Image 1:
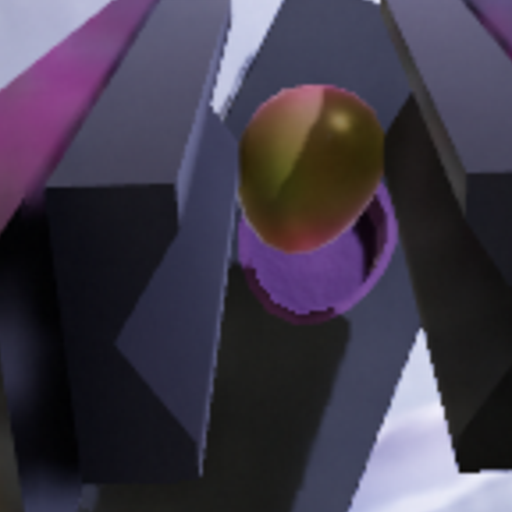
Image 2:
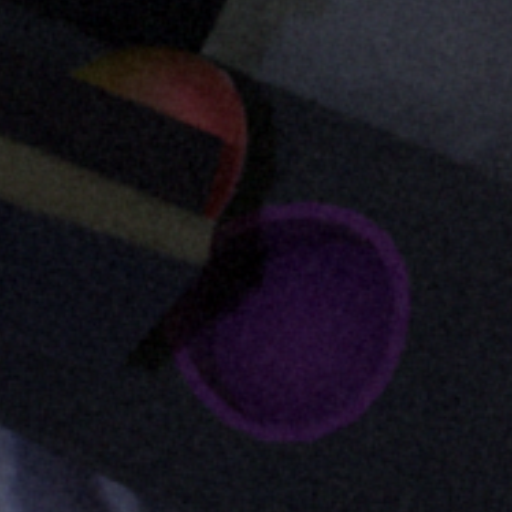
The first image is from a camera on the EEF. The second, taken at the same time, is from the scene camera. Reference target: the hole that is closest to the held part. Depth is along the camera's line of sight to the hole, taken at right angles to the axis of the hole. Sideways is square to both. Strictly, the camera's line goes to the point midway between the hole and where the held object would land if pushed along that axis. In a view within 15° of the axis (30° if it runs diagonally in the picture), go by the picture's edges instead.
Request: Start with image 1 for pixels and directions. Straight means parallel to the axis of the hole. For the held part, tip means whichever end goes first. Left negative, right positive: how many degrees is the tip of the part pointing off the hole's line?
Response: -4°
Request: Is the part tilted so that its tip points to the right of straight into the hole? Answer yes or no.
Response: no
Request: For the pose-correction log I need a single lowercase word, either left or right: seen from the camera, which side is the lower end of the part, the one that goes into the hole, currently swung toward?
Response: left
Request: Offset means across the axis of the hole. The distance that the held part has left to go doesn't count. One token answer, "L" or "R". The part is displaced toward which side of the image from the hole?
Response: L
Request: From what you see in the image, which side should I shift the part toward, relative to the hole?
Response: The right
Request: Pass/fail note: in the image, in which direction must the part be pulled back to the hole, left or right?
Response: Right
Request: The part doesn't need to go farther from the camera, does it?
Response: Yes, it does.
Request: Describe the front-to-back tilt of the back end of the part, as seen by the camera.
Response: Leaning toward the camera
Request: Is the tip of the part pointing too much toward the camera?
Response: No
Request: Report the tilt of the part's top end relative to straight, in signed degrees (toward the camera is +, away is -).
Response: +8°
